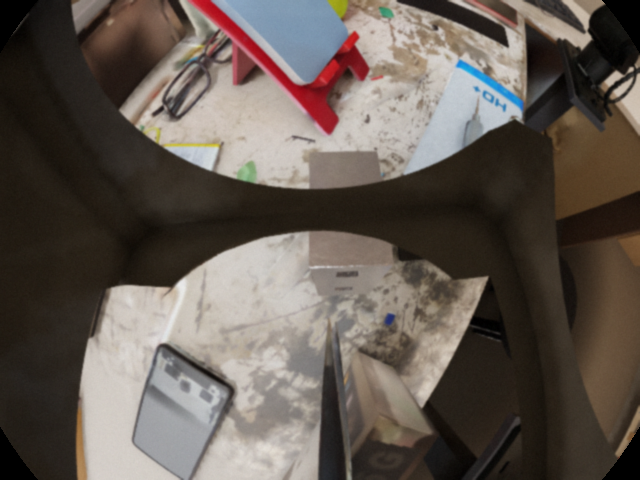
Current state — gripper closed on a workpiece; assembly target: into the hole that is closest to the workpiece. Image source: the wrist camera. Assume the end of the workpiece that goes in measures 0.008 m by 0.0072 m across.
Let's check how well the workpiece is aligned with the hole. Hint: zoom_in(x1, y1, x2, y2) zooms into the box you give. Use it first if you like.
zoom_in(270, 240, 420, 390)
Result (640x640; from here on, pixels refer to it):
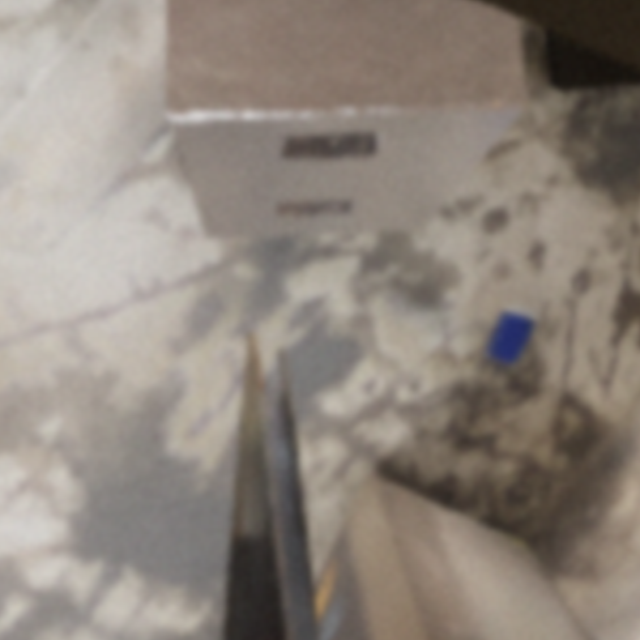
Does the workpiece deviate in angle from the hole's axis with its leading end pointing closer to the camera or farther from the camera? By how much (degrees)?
8 deg farther
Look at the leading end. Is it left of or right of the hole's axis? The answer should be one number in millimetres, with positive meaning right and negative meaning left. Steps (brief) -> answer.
Leading end at (267, 339), hole at (332, 147)
Gap along the axis ≈ 17.8 mm
Pushed straight in, it lands at (261, 149)
Its miss has a component of 70.8 px left
Scale that way ≈ 10.66 px/mm
Offset = 70.8 / 10.66 = 6.6 mm
Answer: -6.6
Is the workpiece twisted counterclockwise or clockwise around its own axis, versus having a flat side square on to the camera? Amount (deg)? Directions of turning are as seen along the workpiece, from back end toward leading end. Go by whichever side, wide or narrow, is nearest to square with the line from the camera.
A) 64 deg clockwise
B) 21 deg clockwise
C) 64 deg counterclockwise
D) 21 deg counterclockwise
D
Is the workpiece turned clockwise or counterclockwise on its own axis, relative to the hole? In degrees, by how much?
22 deg counterclockwise
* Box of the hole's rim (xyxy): [283, 133, 385, 159]
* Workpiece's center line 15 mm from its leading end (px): (270, 503)
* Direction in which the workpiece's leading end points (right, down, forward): [-0.01, -0.87, 0.50]
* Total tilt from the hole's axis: 8 deg
